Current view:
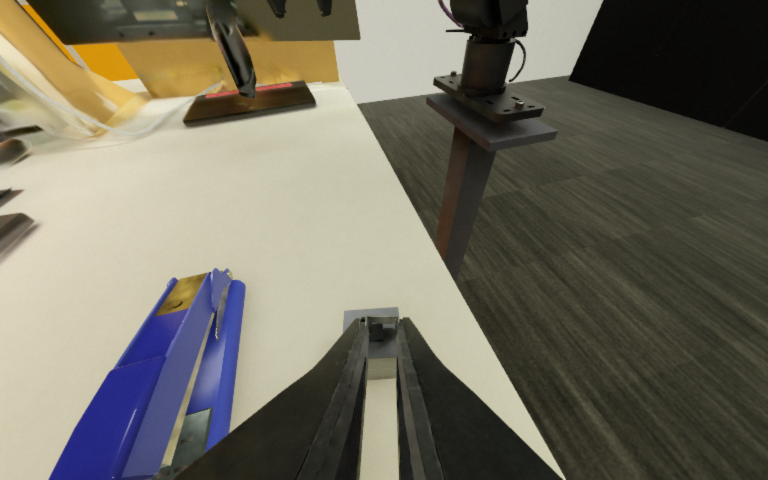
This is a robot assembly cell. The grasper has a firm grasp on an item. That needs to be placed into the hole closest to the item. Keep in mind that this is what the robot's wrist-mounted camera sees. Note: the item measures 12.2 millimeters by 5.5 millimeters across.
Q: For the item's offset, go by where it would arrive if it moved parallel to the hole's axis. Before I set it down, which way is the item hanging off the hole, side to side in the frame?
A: Right
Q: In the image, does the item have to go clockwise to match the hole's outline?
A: No.
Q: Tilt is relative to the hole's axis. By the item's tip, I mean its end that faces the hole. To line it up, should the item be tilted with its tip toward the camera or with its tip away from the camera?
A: Tilt it 21° with its tip toward the camera.
